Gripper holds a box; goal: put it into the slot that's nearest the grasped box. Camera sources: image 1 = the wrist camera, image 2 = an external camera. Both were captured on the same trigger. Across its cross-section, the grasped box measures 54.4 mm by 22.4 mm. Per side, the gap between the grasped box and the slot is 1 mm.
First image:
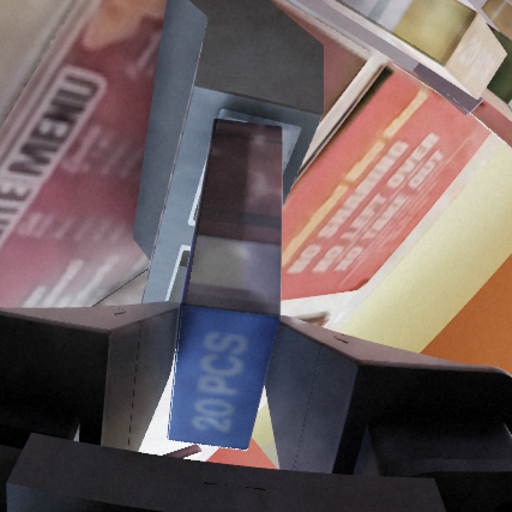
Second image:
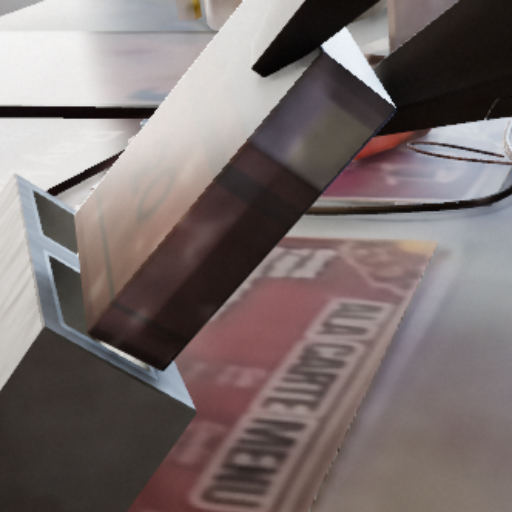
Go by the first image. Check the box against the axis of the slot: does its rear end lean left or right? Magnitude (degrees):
Right, 1°
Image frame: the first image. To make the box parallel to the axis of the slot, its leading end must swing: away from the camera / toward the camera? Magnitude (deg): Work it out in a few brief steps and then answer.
Leading end at (238, 191)
50 mm back along its center line: (228, 291)
If it were straight, that would be at (221, 317)
The difference has a component of 22.3 px toward the camera
At about 1.8 px/mm, that's 22.3 / 1.8 = 12.4 mm
Its rear end leans asin(12.4 / 50) = 14° that way, so its leading end points away from the camera
Answer: Toward, 14°
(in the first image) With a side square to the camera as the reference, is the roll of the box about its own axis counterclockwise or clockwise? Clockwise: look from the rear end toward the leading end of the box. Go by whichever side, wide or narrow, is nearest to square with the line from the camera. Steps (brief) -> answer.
Across its leading end, its midline runs from (205, 187) to (271, 195)
Square to the camera, that would run from (205, 188) to (271, 194)
So it's rolled about 2° clockwise
Answer: Clockwise
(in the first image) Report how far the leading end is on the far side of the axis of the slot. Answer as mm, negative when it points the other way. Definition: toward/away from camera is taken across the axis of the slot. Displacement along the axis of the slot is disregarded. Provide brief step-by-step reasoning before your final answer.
The first image: leading end at (238, 191), slot at (240, 180)
The second image: leading end at (116, 289), slot at (96, 309)
Let g be the gap along the axis, d the offset away from the first image's camera, and s the offset to the right in the first image
s ≈ -0.1 mm
In the first image it looks 3.8 mm out along the axis: 0.75 g + 0.67 d = 3.8
In the second image it looks 7.1 mm out along the axis: 0.97 g + 0.21 d - 0.09 s = 7.1
Solving: g = 8.0 mm, d = -3.3 mm
Answer: -3.3
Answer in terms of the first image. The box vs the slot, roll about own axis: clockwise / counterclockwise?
Counterclockwise
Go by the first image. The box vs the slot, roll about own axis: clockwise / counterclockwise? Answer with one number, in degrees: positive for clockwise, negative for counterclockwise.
-7
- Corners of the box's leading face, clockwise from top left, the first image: (213, 117), (283, 126), (260, 256), (198, 248)
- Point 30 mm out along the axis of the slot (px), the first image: (231, 248)
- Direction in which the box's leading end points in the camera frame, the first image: [0.11, -0.46, 0.88]
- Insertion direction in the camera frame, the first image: [0.14, -0.66, 0.73]
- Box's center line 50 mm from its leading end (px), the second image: (237, 145)
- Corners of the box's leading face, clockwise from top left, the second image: (73, 213), (141, 252), (164, 373), (86, 334)
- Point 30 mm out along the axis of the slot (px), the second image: (160, 215)
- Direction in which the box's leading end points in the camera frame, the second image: [-0.65, 0.67, 0.35]
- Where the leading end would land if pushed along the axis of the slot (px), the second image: (99, 314)
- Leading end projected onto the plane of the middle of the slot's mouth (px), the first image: (240, 174)
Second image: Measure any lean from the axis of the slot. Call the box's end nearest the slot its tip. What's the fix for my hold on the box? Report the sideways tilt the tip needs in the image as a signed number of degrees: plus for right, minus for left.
5°
